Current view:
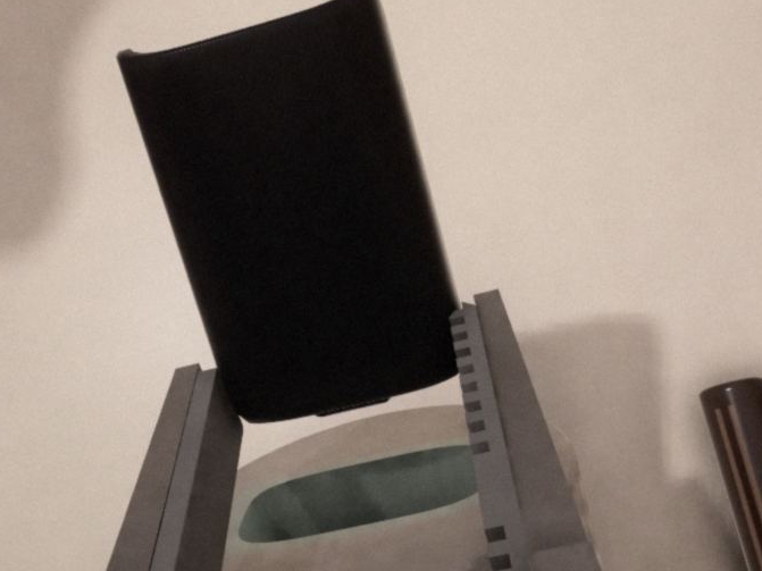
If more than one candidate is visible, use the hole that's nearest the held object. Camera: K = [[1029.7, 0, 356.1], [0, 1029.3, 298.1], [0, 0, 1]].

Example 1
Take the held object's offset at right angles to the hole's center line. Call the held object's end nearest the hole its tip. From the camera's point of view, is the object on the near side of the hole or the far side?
The near side.
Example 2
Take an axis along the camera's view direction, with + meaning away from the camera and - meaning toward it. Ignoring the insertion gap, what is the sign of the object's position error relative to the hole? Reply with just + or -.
-
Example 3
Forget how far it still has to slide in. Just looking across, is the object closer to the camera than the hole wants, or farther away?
closer
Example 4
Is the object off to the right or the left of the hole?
It's off to the right.
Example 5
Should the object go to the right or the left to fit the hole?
It should go to the left.
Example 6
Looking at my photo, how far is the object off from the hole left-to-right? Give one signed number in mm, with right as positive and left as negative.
+3.2 mm
